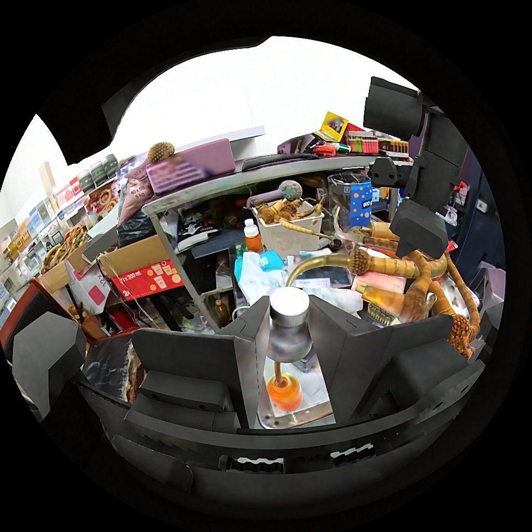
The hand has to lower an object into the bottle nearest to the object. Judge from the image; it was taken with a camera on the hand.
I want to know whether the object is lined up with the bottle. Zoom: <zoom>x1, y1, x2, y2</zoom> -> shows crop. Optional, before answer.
<zoom>240, 340, 340, 440</zoom>
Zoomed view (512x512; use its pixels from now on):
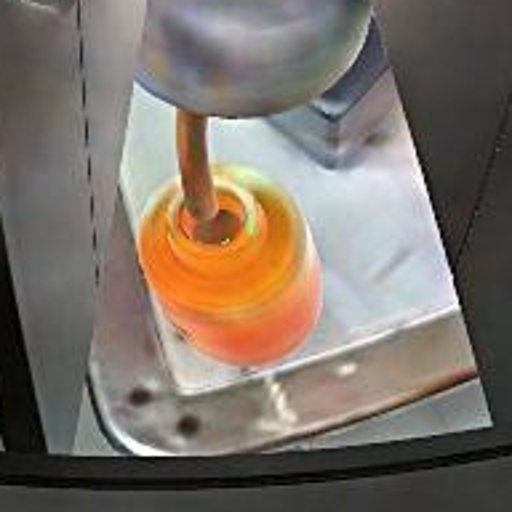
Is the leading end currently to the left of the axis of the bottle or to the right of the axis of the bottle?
Left
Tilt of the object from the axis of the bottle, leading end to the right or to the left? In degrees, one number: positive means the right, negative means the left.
-9
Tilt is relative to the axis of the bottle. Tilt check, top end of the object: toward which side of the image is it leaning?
Right
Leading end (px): (201, 209)
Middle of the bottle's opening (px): (212, 215)
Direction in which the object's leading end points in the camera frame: [0.02, 0.81, 0.58]
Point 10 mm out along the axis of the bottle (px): (206, 202)
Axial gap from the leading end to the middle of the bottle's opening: 14 mm
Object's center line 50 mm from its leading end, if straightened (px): (165, 124)
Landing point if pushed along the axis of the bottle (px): (209, 227)
